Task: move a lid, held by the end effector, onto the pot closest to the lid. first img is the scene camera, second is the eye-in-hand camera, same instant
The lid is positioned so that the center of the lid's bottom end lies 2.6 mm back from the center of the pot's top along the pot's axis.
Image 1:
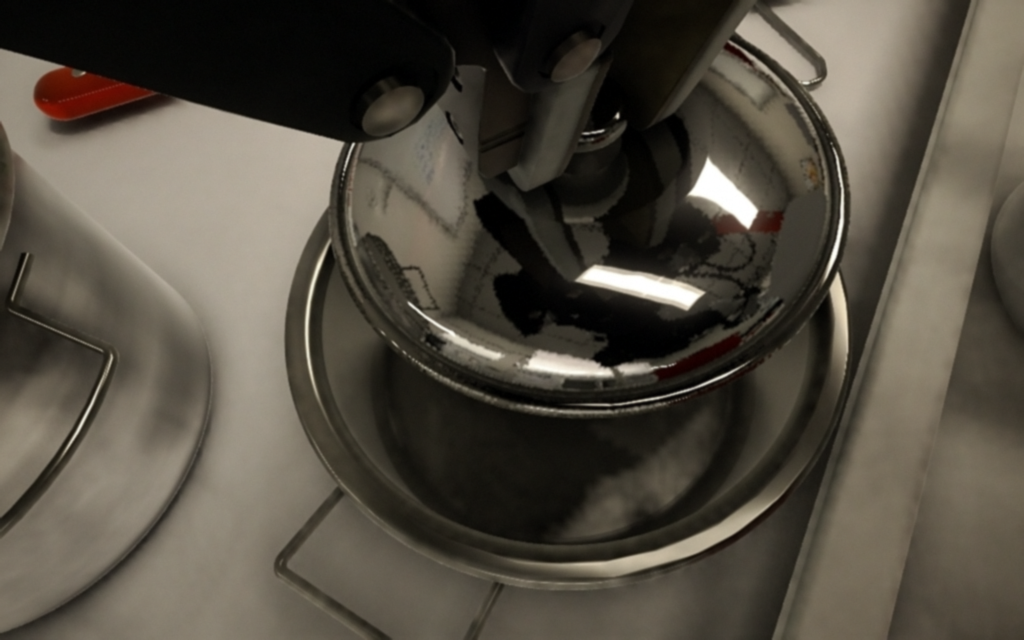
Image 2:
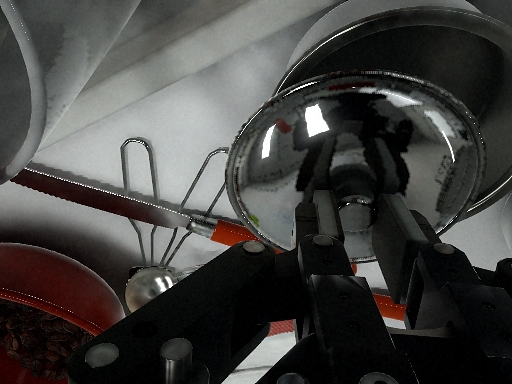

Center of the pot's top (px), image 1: (557, 283)
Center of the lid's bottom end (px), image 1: (578, 178)
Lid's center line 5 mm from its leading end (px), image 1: (578, 160)
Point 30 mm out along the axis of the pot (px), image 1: (555, 168)
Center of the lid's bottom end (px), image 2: (350, 181)
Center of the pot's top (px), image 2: (400, 146)
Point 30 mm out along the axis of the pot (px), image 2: (413, 205)
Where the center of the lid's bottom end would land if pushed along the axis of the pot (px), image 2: (350, 176)
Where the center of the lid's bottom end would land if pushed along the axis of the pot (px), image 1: (577, 187)
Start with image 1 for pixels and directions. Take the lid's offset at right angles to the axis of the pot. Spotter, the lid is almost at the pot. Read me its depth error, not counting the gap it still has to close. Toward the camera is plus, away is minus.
-21.9 mm
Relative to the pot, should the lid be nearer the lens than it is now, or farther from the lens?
Nearer
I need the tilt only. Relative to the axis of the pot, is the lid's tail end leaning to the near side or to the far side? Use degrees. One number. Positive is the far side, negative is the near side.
-1
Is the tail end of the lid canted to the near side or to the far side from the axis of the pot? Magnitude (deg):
Near side, 1°
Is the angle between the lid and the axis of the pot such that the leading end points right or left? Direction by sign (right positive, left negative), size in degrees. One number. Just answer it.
+1
